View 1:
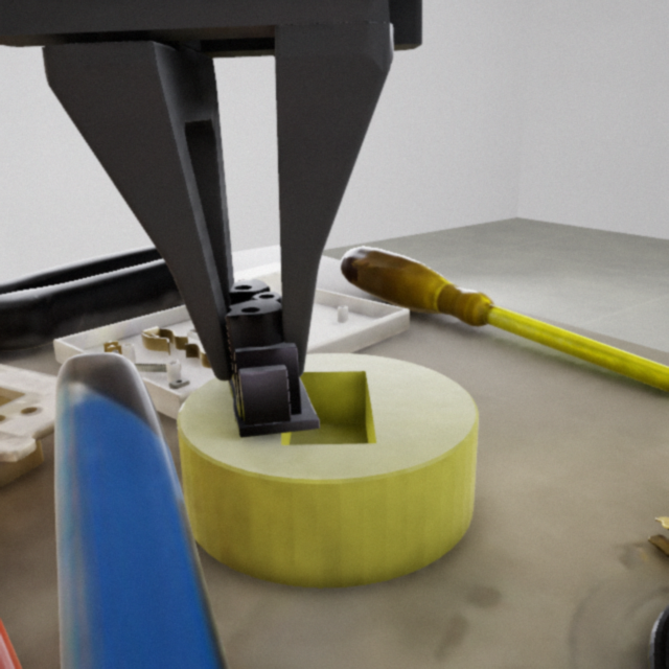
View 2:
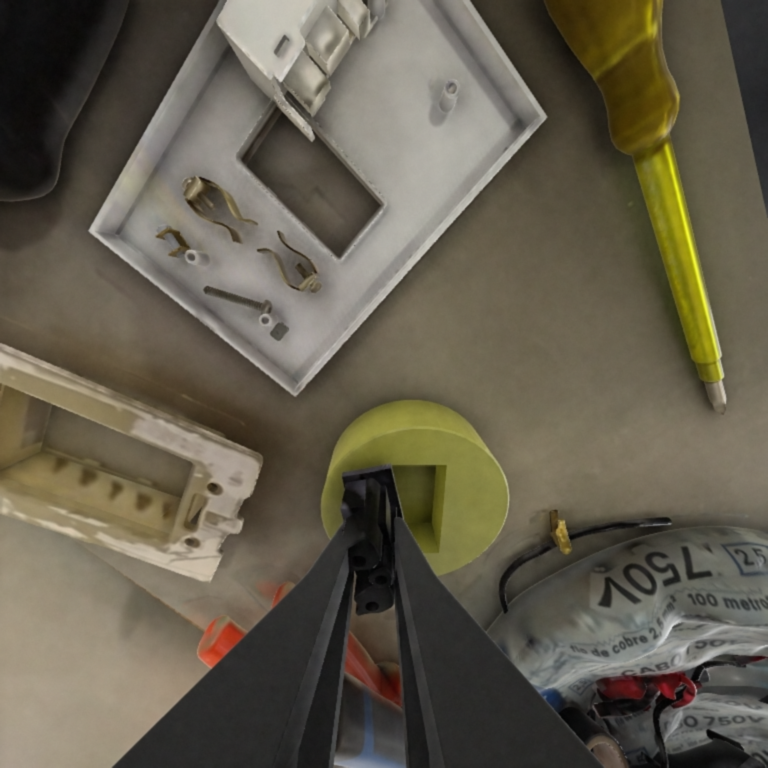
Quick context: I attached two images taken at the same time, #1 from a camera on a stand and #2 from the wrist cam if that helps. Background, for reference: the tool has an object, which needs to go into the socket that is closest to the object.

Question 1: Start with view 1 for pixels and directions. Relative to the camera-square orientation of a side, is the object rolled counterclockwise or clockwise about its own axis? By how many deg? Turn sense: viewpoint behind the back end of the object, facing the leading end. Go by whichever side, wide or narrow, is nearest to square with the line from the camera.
Counterclockwise, 6.0 degrees
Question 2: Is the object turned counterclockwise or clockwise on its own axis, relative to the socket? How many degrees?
Counterclockwise, 11.9 degrees
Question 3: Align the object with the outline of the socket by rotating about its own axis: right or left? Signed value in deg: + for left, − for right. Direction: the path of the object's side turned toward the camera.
11.9
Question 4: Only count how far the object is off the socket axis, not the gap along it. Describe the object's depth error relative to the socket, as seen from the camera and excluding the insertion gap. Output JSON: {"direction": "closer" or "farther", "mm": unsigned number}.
{"direction": "farther", "mm": 2.7}
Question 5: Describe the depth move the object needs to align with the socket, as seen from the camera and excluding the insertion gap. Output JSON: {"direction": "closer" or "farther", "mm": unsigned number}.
{"direction": "closer", "mm": 2.7}
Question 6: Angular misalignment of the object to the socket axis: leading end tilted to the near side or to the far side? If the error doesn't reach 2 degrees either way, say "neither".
neither
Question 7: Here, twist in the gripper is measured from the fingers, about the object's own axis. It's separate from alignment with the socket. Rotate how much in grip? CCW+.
-11.6°
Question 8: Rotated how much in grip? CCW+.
+11.6°
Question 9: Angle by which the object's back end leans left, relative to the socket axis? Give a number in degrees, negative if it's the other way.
-0.1
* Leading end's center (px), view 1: (268, 397)
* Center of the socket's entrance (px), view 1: (327, 403)
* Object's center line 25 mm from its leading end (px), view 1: (263, 303)
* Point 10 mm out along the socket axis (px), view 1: (327, 366)
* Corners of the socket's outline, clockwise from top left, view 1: (289, 372), (366, 371), (376, 443), (279, 445)
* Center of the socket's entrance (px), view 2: (415, 511)
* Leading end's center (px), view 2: (377, 510)
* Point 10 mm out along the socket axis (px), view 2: (419, 532)
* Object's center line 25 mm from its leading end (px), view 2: (378, 573)
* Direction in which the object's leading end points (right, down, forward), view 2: [-0.03, -0.33, 0.94]
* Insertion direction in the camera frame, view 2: [-0.03, -0.32, 0.95]
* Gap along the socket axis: 1.1 mm
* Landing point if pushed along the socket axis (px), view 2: (377, 508)
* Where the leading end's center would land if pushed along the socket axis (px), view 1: (268, 401)
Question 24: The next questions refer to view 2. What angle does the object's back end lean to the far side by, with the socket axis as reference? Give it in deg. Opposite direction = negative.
0.7
